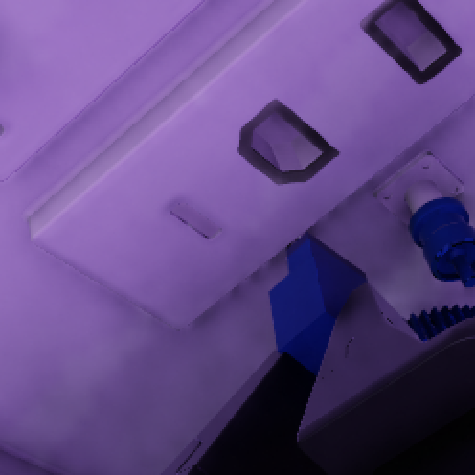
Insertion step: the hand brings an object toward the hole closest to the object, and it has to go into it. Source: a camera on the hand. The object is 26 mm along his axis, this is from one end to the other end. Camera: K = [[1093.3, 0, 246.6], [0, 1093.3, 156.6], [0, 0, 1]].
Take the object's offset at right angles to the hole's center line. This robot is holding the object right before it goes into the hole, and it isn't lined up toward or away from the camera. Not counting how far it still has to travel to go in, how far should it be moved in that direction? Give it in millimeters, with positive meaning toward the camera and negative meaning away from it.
+1 mm

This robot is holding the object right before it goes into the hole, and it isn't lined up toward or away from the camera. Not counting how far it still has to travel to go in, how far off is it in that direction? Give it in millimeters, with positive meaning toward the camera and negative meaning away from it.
-1 mm

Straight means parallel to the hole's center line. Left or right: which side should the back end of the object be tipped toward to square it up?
Right

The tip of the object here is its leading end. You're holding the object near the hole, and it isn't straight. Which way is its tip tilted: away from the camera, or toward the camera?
away

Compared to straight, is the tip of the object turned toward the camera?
No

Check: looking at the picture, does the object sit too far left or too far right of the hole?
Too far left
